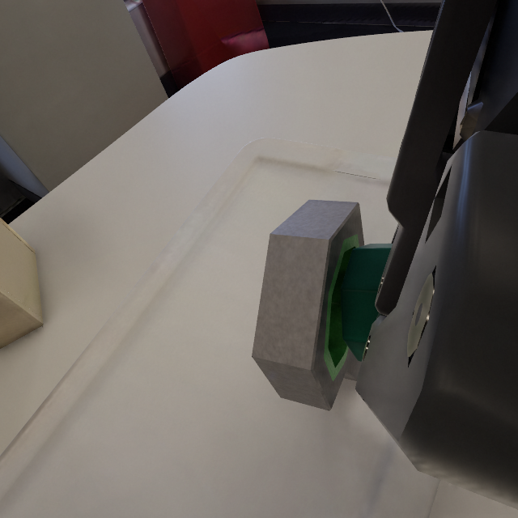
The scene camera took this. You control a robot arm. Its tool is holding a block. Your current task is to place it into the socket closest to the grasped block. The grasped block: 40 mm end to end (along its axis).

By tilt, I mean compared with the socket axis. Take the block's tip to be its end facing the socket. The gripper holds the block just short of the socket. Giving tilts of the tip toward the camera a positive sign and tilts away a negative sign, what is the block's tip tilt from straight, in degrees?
-11°

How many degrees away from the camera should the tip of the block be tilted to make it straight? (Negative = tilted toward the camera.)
-11°

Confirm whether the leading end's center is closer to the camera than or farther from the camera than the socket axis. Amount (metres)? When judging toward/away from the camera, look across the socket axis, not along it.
0.002 m farther

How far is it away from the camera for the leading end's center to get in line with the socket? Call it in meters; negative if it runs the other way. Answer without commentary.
-0.002

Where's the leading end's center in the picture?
(361,300)

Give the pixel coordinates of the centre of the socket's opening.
(345,305)

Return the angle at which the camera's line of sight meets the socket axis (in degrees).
78

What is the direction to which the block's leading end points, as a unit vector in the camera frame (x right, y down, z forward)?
[-0.83, -0.01, 0.56]

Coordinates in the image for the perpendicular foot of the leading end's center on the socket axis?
(359,307)

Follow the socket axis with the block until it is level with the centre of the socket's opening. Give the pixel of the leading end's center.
(347,298)
